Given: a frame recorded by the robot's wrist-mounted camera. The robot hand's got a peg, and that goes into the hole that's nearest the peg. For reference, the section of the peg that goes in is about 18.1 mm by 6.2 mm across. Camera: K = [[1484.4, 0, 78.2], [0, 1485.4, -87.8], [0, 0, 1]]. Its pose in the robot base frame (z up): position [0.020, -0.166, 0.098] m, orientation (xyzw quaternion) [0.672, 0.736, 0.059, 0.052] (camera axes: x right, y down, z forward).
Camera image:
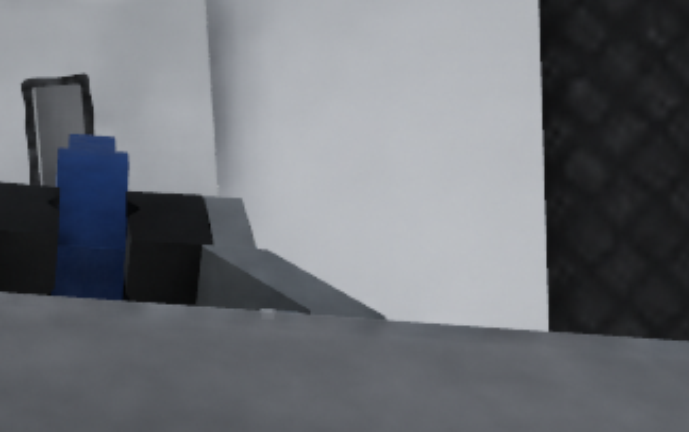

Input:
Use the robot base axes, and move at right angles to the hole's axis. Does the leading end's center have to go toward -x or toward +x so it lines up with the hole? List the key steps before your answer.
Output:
Move to the right ≈ -3.8 mm, along [-0.09, 1.00, 0.00]
Move further from the camera ≈ 1.1 mm, along [1.00, 0.09, 0.00]
x: -3.8 × -0.09 + 1.1 × 1.0 = 1.4 mm
Answer: +x
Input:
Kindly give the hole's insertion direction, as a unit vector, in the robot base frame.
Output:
[0.00, 0.00, -1.00]
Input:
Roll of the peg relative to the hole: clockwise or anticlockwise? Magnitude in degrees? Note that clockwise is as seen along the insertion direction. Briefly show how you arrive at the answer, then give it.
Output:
Across its leading end, its midline runs from (64, 196) to (110, 199)
Matched to the hole, that would run from (64, 199) to (110, 196)
So it's rolled about 8° clockwise
Answer: 8° clockwise
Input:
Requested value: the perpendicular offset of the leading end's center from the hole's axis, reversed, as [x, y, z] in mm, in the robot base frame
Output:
[1.4, -3.7, 0.0]
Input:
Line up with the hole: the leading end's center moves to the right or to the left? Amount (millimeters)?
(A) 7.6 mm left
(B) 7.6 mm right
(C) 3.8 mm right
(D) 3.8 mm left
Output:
D
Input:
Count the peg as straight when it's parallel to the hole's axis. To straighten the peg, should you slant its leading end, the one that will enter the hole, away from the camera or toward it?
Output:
away
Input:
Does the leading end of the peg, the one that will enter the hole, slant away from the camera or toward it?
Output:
toward
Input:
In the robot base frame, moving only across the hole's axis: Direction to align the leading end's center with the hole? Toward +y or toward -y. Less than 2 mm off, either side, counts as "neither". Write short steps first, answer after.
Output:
Move to the right ≈ -3.8 mm, along [-0.09, 1.00, 0.00]
Move further from the camera ≈ 1.1 mm, along [1.00, 0.09, 0.00]
y: -3.8 × 1.0 + 1.1 × 0.09 = -3.7 mm
Answer: -y
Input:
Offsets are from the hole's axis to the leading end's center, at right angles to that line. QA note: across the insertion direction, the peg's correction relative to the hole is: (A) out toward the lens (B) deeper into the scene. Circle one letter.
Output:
B
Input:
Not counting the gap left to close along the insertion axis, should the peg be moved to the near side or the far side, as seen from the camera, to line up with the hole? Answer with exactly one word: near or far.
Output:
far
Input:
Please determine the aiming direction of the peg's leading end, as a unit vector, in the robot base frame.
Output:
[-0.06, 0.00, -1.00]
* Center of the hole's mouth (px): (61, 146)
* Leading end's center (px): (87, 197)
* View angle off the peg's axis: 23°
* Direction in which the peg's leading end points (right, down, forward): [0.01, -0.22, 0.98]
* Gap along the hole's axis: 25.3 mm
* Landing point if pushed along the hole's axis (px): (86, 140)
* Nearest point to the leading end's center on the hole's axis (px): (59, 205)
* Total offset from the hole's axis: 3.9 mm
